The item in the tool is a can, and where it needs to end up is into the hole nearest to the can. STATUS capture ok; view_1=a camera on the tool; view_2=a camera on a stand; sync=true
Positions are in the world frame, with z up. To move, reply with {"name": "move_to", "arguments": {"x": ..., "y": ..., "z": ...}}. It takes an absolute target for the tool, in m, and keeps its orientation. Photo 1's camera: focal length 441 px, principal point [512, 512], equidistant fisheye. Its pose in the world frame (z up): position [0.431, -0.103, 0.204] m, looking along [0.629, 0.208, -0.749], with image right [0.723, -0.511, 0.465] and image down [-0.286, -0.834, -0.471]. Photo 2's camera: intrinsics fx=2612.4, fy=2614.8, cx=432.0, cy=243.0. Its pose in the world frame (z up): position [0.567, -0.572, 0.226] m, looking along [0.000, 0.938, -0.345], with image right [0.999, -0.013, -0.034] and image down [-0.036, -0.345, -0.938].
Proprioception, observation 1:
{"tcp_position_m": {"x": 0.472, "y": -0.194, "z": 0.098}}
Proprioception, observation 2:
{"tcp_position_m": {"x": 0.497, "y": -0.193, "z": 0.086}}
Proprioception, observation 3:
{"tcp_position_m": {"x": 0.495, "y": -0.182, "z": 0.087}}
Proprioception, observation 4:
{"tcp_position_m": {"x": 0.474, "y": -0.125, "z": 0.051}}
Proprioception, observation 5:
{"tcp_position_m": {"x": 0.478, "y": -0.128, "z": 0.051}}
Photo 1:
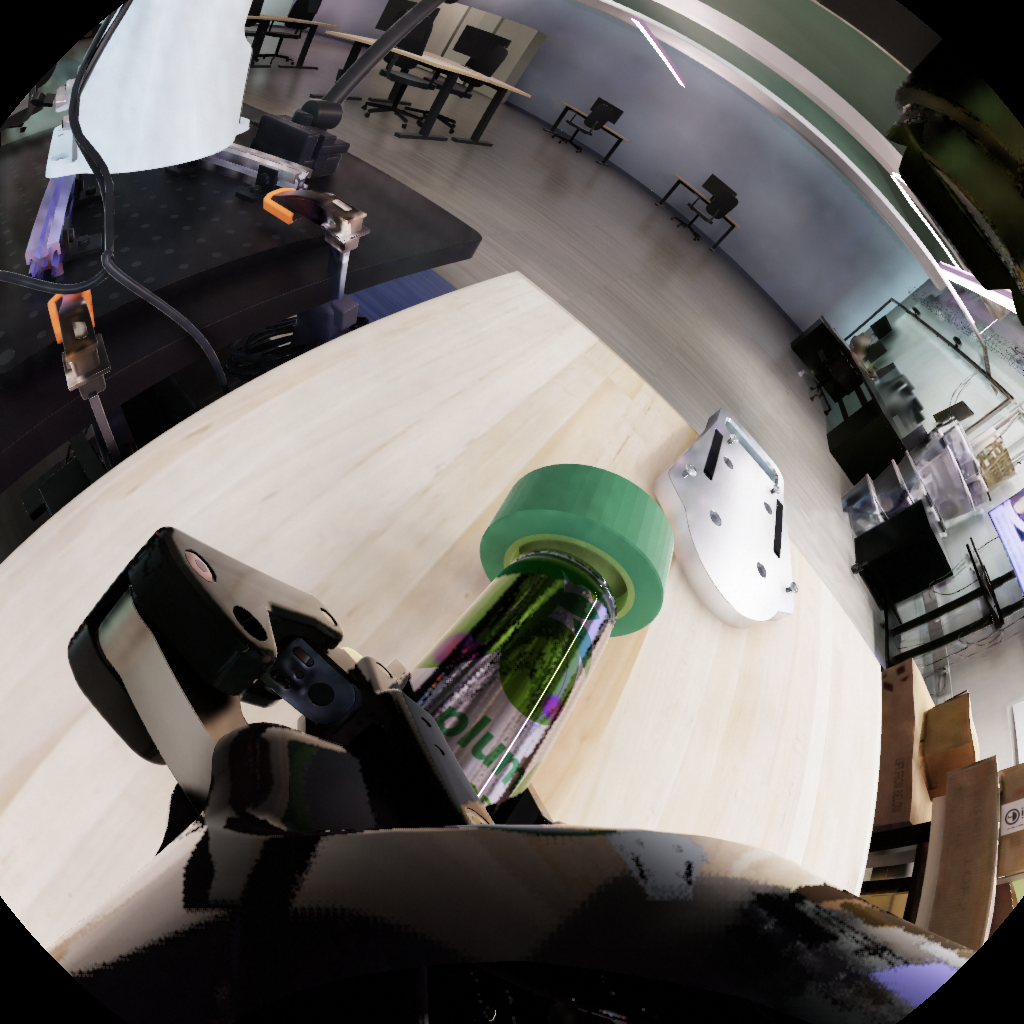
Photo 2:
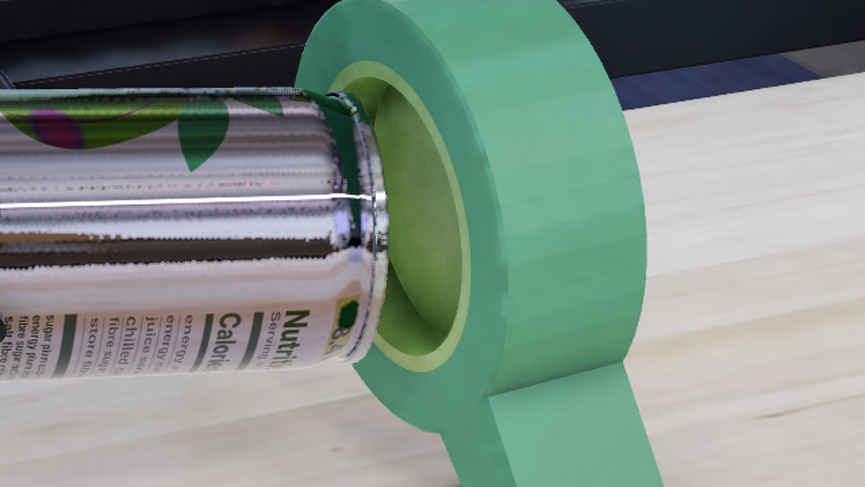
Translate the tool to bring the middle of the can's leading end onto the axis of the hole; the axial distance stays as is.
{"name": "move_to", "arguments": {"x": 0.478, "y": -0.128, "z": 0.051}}
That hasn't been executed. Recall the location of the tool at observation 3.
{"x": 0.495, "y": -0.182, "z": 0.087}
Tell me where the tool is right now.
{"x": 0.478, "y": -0.128, "z": 0.051}
